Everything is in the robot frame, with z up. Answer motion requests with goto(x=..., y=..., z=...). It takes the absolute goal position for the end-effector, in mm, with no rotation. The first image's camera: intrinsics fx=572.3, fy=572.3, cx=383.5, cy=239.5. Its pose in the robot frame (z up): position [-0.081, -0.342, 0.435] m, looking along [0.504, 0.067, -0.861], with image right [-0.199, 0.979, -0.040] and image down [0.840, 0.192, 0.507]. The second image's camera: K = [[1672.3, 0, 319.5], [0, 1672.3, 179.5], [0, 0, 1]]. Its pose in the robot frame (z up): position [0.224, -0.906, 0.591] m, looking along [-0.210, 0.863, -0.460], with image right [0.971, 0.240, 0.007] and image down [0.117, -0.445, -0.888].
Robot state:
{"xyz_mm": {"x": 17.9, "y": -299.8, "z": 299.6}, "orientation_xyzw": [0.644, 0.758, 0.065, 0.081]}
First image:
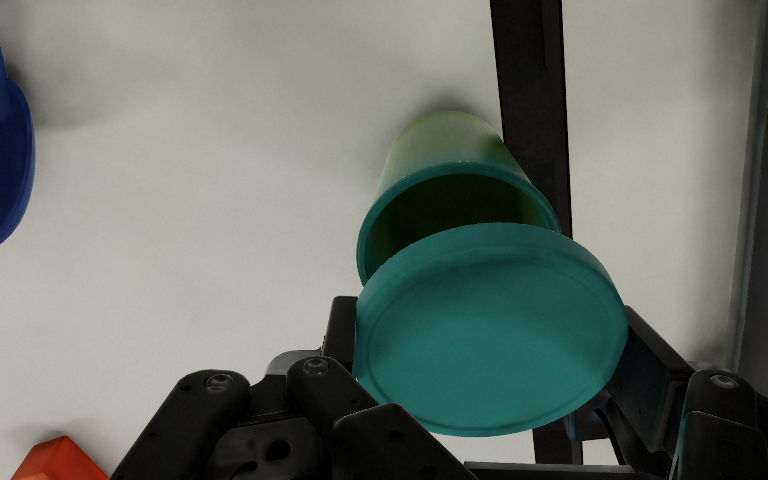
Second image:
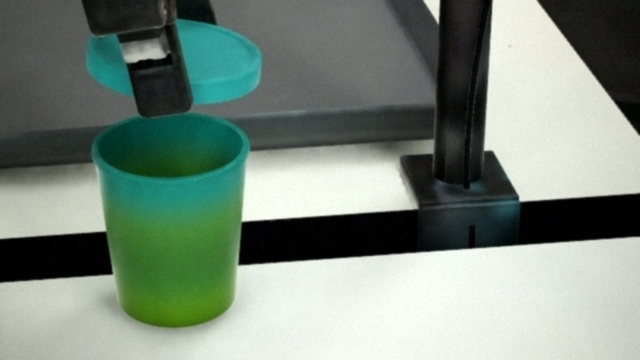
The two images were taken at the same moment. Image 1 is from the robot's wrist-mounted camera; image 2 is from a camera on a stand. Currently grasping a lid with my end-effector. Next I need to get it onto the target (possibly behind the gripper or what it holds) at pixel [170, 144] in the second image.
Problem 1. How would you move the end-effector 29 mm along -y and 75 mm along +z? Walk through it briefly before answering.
Now at {"x": 17.9, "y": -299.8, "z": 299.6}
Move by {"x": 0.0, "y": -29.0, "z": 75.0}
x: 17.9 + 0.0 = 17.9
y: -299.8 - 29.0 = -328.8
z: 299.6 + 75.0 = 374.6
So: goto(x=17.9, y=-328.8, z=374.6)
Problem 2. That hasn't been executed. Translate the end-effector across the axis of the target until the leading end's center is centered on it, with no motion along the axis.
goto(x=17.1, y=-304.4, z=299.6)
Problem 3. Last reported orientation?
[0.644, 0.758, 0.065, 0.081]
